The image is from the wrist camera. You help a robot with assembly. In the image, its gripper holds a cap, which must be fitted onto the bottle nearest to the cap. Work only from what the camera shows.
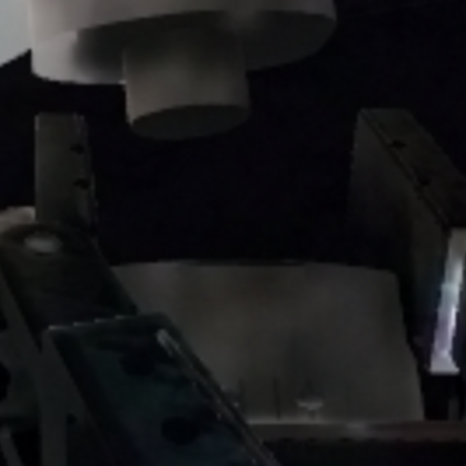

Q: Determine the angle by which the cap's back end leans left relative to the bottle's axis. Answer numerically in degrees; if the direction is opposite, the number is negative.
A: 3.5
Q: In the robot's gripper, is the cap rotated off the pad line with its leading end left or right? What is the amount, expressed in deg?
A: right, 1.2°
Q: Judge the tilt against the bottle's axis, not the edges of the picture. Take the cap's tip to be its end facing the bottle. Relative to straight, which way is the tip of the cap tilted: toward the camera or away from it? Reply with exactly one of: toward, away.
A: away
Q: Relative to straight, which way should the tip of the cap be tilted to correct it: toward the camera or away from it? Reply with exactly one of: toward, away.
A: toward
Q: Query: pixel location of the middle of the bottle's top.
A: (190, 122)
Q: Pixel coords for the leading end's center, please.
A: (231, 290)
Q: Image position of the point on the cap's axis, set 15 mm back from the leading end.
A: (239, 397)
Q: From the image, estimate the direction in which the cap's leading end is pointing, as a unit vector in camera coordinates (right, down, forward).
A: [0.02, -0.91, 0.42]
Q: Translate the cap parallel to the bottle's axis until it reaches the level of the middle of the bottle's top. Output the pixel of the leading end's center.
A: (208, 120)
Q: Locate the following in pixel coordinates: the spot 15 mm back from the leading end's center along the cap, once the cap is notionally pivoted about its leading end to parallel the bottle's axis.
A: (245, 398)
